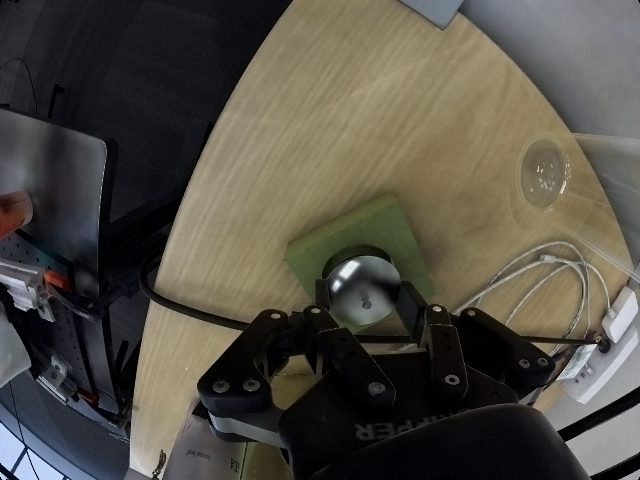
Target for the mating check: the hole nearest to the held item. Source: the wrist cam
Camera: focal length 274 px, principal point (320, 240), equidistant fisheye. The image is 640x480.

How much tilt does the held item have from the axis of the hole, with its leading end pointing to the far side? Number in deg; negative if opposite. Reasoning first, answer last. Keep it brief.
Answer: Leading end at (361, 286)
20 mm back along its center line: (366, 303)
If it were straight, that would be at (366, 304)
The difference has a component of 0.6 px to the near side
At about 1.36 px/mm, that's 0.6 / 1.36 = 0.4 mm
Its tail end leans asin(0.4 / 20) = 1° that way, so its leading end points to the far side
=> 1
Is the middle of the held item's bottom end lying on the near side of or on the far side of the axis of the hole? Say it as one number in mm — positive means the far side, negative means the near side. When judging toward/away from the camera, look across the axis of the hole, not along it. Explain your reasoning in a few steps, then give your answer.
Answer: Leading end at (361, 286), hole at (359, 279)
Gap along the axis ≈ 18.3 mm
Pushed straight in, it lands at (357, 273)
Its miss has a component of 5.8 px to the near side
Scale that way ≈ 1.21 px/mm
Offset = 5.8 / 1.21 = 4.8 mm
=> -4.8
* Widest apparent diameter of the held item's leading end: 70 px
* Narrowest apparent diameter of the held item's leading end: 59 px
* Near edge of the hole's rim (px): (349, 245)
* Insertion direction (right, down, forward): [-0.01, -0.36, 0.93]
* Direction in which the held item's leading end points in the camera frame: [-0.02, -0.34, 0.94]
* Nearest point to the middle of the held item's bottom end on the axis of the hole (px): (362, 292)
